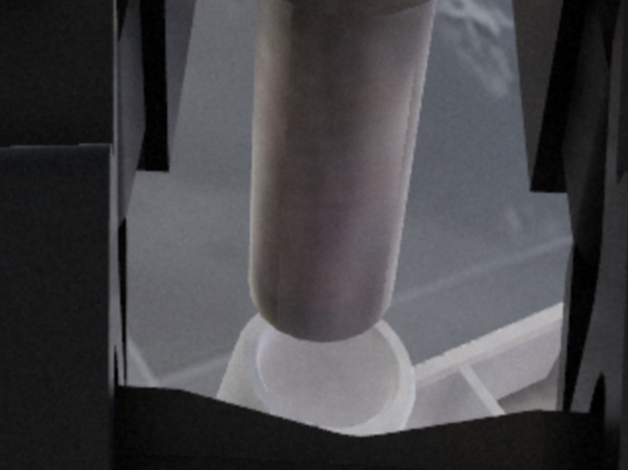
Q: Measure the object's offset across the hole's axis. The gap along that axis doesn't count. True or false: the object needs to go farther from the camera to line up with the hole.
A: True
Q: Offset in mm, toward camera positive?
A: 2 mm
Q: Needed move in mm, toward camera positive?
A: -2 mm
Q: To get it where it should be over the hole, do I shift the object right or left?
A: right
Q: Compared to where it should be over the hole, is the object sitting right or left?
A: left
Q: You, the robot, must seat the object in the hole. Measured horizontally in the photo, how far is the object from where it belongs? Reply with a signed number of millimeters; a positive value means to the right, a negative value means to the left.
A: -3 mm
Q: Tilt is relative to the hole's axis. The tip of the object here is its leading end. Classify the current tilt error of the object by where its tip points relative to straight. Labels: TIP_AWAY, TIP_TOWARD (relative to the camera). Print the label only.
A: TIP_AWAY
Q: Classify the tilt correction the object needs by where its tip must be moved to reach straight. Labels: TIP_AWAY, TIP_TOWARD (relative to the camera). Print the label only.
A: TIP_TOWARD
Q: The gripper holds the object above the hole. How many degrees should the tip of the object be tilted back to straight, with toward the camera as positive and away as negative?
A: +5.6°
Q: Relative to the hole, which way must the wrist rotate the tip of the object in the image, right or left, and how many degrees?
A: Left, 8.2 degrees
